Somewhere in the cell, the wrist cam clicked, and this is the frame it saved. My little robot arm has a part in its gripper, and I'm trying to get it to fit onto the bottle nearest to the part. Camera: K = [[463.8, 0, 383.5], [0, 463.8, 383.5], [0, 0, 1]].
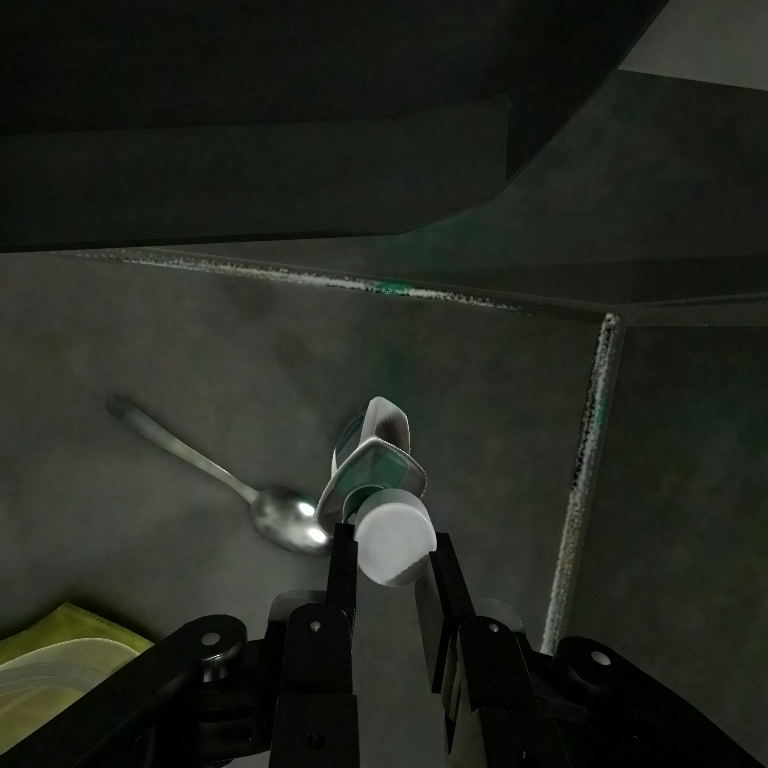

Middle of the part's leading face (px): (392, 525)
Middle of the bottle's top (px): (371, 532)
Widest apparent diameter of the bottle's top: 61 px
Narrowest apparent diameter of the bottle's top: 57 px
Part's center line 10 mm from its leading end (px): (393, 536)
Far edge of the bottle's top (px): (373, 561)
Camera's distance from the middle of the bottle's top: 16.1 cm
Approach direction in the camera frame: [-0.03, -0.16, 0.99]
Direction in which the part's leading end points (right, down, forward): [-0.01, 0.01, 1.00]

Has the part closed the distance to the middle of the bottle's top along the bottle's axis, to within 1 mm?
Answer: No
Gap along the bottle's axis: 8.4 mm
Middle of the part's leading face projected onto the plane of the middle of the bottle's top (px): (391, 514)

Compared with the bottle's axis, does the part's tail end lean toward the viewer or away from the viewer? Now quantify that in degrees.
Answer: 10° toward

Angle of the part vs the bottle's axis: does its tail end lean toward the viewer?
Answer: Yes

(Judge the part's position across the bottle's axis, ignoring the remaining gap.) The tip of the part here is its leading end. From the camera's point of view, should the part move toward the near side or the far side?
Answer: Toward the far side.

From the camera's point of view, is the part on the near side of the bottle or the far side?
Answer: The near side.
